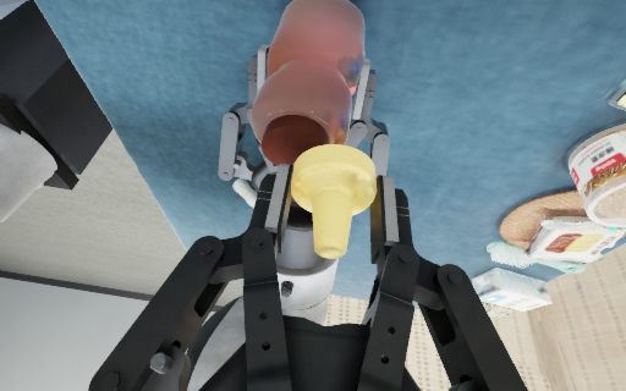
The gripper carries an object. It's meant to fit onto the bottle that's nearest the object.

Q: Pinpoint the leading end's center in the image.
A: x=334, y=173
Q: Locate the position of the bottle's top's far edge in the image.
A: x=292, y=172
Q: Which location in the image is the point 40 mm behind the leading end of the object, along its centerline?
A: x=329, y=243
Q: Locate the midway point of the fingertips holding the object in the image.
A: x=333, y=189
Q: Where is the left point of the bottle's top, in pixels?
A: x=260, y=145
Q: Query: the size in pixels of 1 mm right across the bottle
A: 1.8
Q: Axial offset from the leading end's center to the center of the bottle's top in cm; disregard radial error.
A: 1.46 cm
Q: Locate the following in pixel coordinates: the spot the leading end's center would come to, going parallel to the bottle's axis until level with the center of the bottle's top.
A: x=336, y=151
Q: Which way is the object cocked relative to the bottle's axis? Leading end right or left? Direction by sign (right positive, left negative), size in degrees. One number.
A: -3
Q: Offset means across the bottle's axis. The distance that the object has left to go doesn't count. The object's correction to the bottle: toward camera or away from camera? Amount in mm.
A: Away from camera, 5.8 mm.
